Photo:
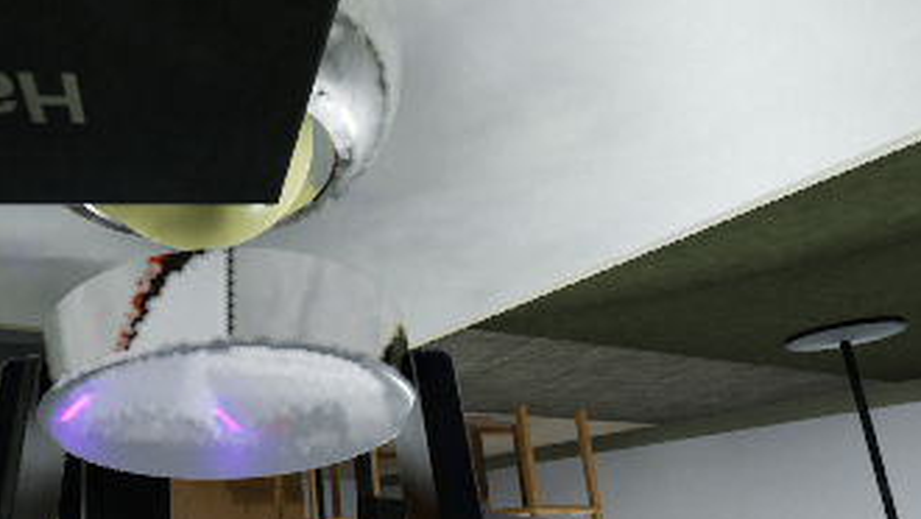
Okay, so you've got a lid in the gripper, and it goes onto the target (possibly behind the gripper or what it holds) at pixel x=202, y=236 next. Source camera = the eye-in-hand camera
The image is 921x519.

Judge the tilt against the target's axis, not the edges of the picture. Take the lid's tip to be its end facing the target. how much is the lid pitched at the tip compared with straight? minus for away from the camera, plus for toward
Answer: -10°
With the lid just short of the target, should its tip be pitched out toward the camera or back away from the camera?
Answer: Out toward the camera
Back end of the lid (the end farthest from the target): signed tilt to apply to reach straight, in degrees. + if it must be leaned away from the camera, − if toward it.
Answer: 10°
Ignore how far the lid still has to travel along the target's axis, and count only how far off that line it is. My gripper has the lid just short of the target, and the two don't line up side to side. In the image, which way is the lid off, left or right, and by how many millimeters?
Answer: Right, 3 mm
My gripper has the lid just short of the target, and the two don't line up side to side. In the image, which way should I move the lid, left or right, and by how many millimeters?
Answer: Left, 3 mm
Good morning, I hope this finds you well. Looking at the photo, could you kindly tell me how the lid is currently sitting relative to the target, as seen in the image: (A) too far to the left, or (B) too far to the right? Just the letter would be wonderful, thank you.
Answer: B
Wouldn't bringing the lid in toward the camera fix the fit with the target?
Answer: Yes
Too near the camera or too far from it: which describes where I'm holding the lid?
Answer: Too far from it.
